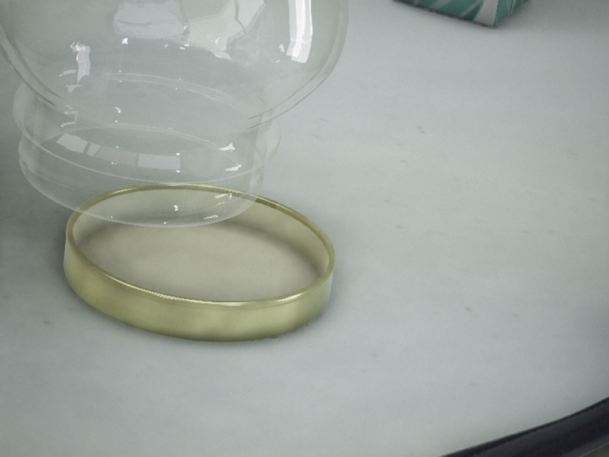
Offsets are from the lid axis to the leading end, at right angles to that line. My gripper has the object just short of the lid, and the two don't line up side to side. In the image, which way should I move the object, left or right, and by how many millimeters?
Right, 16.7 mm
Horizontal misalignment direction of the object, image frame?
left
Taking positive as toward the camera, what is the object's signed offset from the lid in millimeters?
-3.6 mm
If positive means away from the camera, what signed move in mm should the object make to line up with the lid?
-3.6 mm
